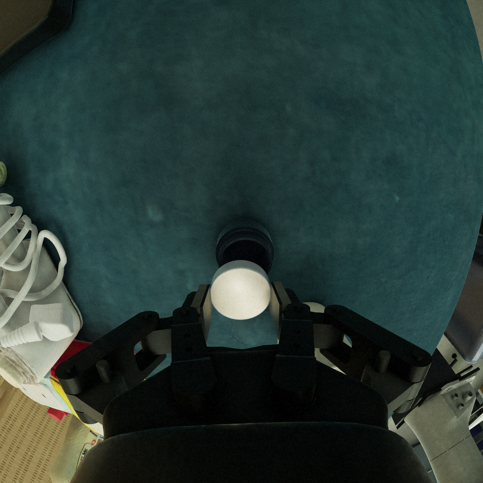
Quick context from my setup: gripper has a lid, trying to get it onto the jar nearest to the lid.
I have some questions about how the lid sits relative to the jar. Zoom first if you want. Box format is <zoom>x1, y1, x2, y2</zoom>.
<zoom>180, 200, 340, 360</zoom>
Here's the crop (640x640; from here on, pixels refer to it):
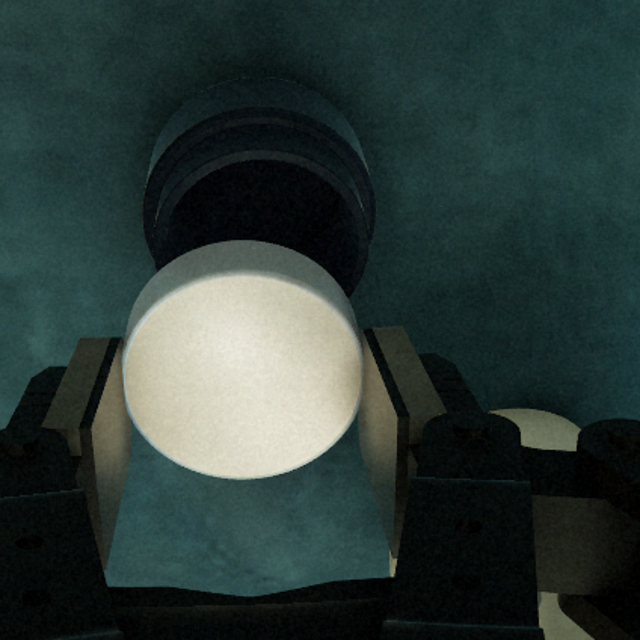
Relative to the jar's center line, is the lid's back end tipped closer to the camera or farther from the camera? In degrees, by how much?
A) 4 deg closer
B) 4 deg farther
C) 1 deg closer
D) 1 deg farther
A
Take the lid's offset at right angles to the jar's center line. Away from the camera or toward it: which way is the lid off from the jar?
away
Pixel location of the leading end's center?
(242, 346)
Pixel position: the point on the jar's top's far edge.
(263, 341)
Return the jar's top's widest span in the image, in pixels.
217 px
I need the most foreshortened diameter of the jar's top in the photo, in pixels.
191 px
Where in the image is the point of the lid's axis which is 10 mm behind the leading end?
(243, 376)
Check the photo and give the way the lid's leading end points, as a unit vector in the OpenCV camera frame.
[-0.02, -0.32, 0.95]
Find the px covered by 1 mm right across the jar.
6.0
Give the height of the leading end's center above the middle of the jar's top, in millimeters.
3 mm
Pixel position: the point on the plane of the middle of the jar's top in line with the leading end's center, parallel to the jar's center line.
(242, 338)
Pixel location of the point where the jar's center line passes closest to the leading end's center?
(261, 256)
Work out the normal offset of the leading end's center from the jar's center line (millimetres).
18 mm
